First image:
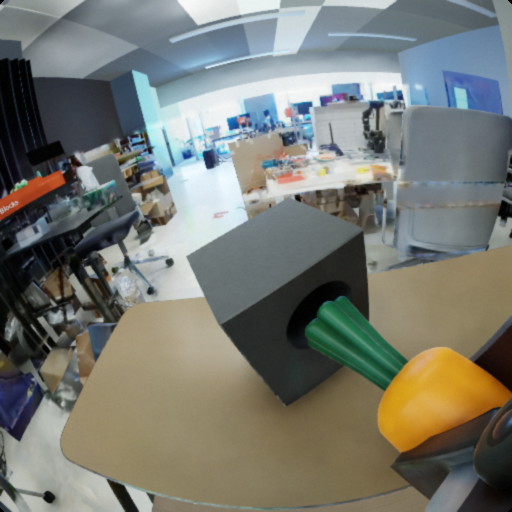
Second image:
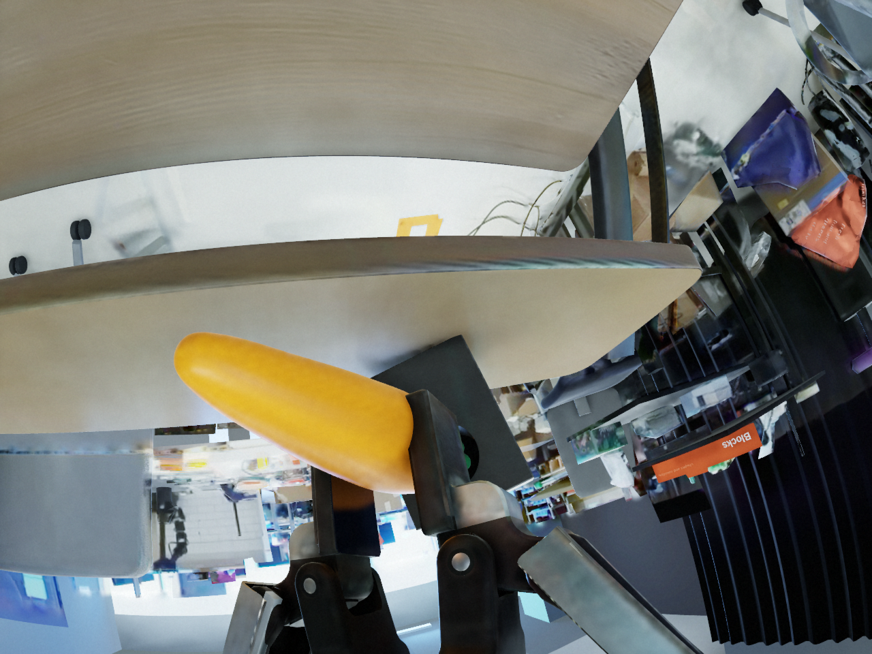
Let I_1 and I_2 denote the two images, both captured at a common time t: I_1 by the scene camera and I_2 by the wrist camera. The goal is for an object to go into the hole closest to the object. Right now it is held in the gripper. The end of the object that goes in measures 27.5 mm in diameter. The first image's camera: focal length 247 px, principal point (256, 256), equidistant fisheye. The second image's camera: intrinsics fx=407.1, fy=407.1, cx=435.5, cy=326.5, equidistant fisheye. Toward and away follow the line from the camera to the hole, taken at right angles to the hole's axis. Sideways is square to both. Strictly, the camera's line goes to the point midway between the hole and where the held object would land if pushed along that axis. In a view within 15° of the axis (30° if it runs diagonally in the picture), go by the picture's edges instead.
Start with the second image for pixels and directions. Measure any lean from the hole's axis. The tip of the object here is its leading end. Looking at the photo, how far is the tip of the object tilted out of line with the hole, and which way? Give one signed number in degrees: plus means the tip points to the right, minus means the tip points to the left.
7°
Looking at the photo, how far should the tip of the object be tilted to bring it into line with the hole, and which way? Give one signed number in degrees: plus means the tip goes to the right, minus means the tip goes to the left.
-7°
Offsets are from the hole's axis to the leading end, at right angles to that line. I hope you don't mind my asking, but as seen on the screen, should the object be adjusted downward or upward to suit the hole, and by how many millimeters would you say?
Upward, 2 mm
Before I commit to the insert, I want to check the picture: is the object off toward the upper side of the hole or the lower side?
It's off toward the lower side in the picture.
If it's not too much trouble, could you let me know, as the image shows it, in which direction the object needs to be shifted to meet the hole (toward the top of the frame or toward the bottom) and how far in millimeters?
Toward the top of the frame, 2 mm
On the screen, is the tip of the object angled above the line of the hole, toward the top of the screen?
No
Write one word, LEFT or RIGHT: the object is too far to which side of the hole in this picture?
RIGHT
